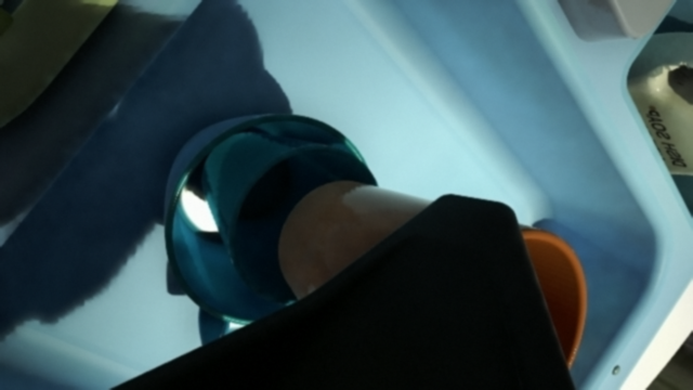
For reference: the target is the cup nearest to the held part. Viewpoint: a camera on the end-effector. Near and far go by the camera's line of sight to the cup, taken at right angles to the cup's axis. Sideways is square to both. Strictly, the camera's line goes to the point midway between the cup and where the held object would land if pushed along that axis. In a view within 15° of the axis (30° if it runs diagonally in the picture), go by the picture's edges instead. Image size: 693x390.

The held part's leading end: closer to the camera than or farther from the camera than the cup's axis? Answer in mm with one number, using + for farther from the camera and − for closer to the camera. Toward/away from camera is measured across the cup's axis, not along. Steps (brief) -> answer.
Leading end at (335, 240), cup at (312, 228)
Gap along the axis ≈ 3.9 mm
Pushed straight in, it lands at (328, 234)
Its miss has a component of 15.7 px farther from the camera
Scale that way ≈ 3.42 px/mm
Offset = 15.7 / 3.42 = 4.6 mm
Answer: 4.6
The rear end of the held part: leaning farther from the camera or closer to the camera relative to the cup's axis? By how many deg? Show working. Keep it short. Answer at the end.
Leading end at (335, 240)
10 mm back along its center line: (356, 255)
If it were straight, that would be at (355, 256)
The difference has a component of 0.5 px farther from the camera
At about 3.53 px/mm, that's 0.5 / 3.53 = 0.1 mm
Its rear end leans asin(0.1 / 10) = 1° that way, so its leading end points closer to the camera
Answer: Farther, 1 deg
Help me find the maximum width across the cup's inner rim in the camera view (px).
158 px
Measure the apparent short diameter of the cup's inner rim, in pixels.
133 px
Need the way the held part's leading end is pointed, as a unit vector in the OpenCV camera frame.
[-0.50, -0.26, 0.83]
